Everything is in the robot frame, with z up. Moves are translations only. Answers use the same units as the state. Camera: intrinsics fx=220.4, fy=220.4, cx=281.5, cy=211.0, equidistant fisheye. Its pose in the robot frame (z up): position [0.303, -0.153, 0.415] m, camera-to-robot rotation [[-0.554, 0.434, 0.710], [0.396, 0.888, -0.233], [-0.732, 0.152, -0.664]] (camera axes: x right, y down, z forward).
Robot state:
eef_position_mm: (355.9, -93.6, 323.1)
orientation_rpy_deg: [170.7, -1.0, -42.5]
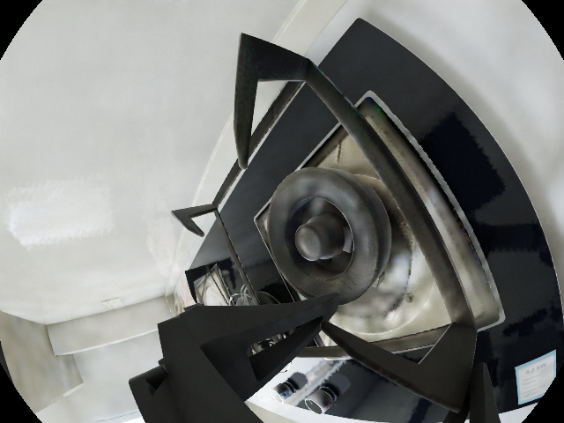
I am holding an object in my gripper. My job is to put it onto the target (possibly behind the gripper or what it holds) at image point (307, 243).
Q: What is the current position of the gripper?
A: (355.9, -93.6, 323.1)

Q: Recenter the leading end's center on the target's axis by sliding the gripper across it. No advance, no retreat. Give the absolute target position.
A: (345.2, -92.9, 323.1)
